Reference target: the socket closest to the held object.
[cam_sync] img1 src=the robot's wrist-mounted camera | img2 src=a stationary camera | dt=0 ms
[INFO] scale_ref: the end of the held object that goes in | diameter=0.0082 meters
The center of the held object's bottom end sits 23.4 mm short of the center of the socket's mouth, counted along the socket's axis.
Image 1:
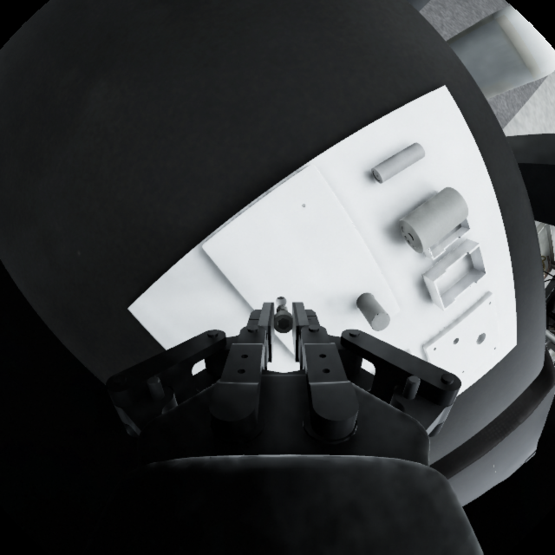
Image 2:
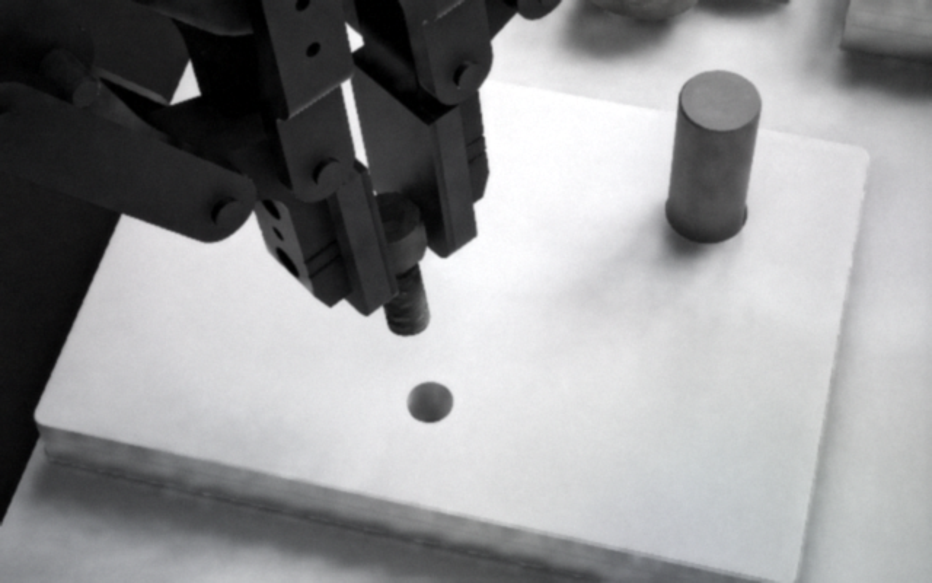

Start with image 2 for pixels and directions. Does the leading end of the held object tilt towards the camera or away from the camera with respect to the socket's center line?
Towards
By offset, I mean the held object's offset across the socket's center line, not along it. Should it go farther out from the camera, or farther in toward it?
Farther in toward the camera, 3.9 mm.
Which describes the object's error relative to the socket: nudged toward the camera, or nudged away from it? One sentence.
It's nudged away from the camera.
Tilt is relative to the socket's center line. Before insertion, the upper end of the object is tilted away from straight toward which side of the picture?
Left
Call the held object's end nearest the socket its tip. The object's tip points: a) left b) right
b
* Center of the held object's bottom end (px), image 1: (282, 309)
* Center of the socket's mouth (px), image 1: (280, 301)
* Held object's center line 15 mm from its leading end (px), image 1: (282, 316)
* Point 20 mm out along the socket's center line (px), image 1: (281, 313)
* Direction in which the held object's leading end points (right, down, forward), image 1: [-0.01, -0.18, 0.98]
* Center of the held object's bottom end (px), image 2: (409, 321)
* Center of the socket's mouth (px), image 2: (429, 402)
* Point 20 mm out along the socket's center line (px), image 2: (425, 347)
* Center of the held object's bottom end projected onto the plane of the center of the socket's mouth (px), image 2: (415, 386)
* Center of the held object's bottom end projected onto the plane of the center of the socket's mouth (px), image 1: (281, 296)
